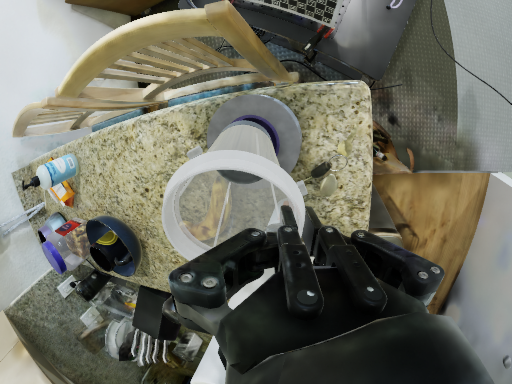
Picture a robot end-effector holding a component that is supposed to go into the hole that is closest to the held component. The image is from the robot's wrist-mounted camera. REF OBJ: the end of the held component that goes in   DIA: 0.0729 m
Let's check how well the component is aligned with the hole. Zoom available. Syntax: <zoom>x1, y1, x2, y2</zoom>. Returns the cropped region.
<zoom>0, 30, 270, 300</zoom>
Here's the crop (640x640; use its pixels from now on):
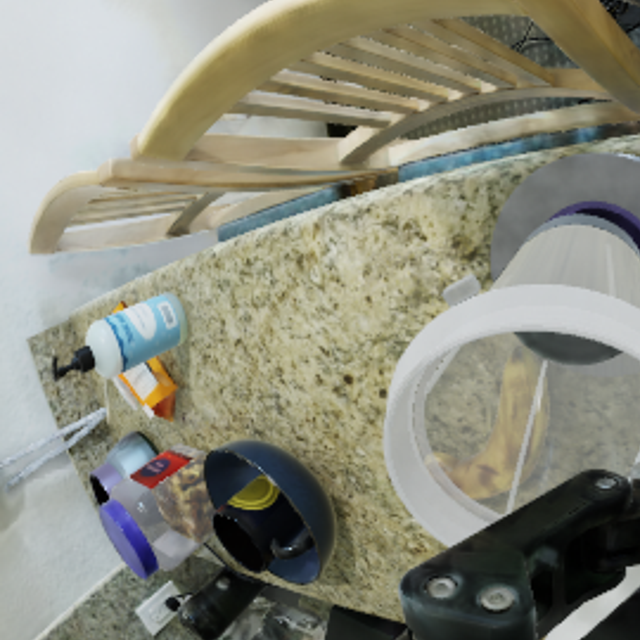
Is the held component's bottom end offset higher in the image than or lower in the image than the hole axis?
Higher
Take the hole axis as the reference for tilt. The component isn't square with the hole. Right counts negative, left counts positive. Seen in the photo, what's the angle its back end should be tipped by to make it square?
14°
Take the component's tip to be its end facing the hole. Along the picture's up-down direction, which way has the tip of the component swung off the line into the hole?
Upward
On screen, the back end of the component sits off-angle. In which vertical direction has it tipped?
Down
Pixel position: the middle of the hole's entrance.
(594, 269)
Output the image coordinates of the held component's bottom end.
(579, 276)
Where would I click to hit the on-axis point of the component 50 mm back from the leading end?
(573, 315)
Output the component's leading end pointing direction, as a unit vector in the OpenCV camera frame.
[0.01, -0.53, 0.85]
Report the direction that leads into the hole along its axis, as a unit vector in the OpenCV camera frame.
[0.26, -0.40, 0.88]
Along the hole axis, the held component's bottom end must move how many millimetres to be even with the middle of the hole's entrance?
Unclear at this size: about 10 to 44 mm. A closer look would settle it.
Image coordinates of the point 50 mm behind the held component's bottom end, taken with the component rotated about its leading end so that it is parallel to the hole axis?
(546, 300)
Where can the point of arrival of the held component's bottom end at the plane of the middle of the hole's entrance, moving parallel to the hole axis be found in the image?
(598, 264)
